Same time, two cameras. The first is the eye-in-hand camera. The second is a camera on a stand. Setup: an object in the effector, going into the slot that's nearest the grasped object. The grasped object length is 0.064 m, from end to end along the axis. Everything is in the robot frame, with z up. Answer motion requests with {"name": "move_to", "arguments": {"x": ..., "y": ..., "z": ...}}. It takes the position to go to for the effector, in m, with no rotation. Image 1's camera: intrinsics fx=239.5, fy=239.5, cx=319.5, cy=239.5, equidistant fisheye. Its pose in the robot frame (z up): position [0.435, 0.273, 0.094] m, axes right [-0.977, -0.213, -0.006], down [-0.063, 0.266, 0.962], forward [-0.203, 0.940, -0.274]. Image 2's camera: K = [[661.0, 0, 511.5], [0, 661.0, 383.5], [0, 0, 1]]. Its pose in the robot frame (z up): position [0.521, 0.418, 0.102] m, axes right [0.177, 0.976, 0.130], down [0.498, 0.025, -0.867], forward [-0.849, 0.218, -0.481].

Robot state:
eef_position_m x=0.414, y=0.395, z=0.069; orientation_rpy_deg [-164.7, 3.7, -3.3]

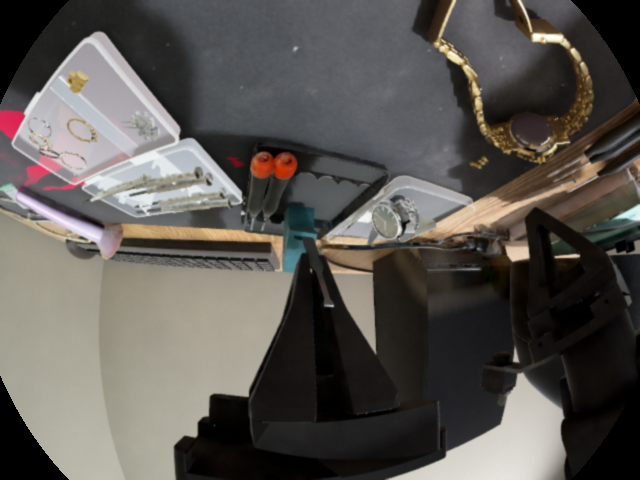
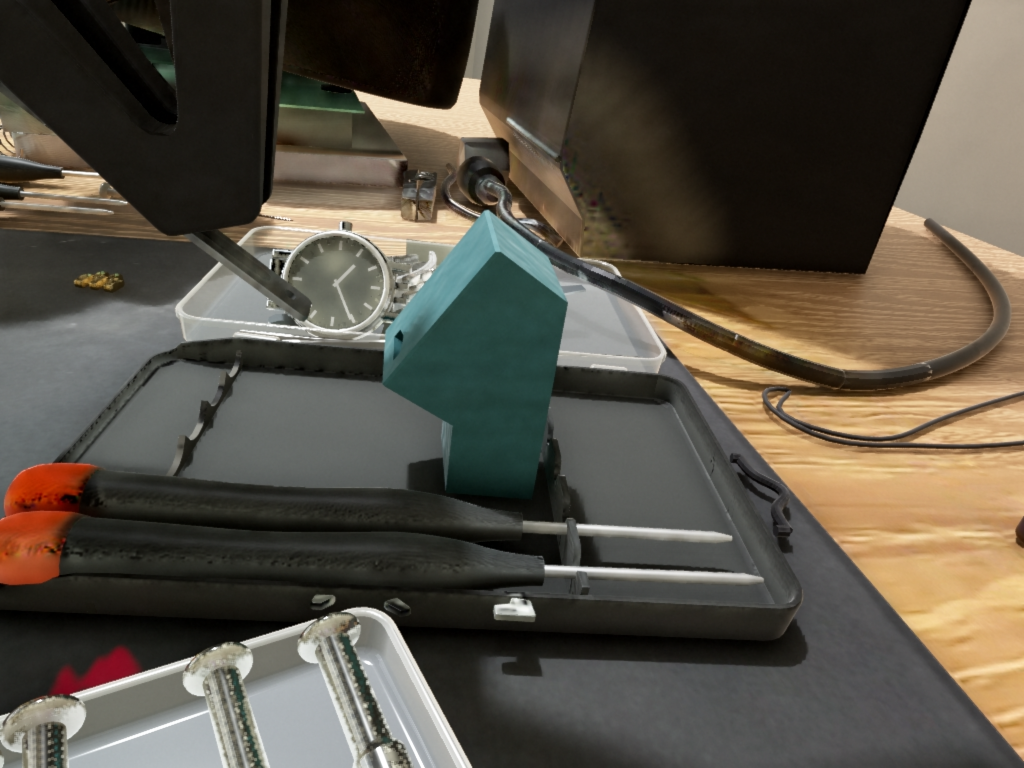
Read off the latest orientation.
[-164.7, 3.7, -3.3]

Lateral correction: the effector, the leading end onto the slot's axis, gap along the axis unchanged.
{"name": "move_to", "arguments": {"x": 0.417, "y": 0.398, "z": 0.073}}

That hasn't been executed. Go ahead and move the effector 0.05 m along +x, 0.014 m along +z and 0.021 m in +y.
{"name": "move_to", "arguments": {"x": 0.464, "y": 0.416, "z": 0.083}}
